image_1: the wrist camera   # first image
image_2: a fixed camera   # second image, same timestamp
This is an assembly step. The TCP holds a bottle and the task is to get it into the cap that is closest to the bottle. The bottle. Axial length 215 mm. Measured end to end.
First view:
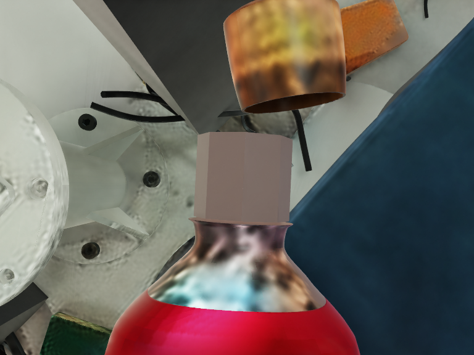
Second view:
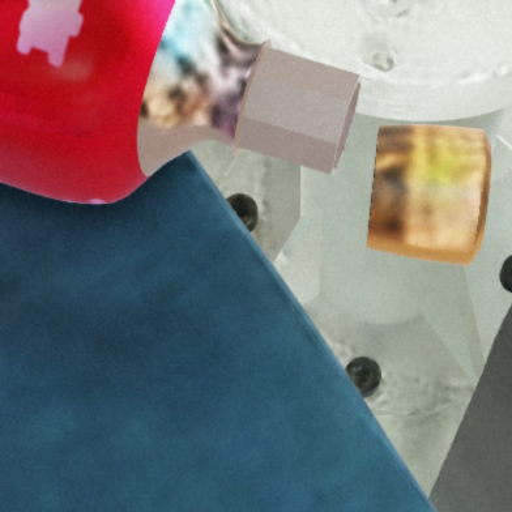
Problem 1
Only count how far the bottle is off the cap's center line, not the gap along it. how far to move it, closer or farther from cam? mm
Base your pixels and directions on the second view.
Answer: closer, 5 mm

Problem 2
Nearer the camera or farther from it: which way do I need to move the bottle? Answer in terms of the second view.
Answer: Nearer the camera.

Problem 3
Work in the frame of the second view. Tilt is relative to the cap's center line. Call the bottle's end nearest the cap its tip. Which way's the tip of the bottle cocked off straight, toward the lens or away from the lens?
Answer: Toward

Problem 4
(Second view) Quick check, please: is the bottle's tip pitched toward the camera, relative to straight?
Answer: Yes

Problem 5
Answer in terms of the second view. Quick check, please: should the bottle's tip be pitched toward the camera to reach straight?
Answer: No

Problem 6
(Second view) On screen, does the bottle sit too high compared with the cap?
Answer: Yes

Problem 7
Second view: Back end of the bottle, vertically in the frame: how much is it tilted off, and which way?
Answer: 10°, up

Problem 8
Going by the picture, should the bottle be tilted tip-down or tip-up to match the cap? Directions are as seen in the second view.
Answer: tip-up

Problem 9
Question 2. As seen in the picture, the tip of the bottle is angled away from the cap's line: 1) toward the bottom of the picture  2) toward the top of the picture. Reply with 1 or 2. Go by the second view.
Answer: 1
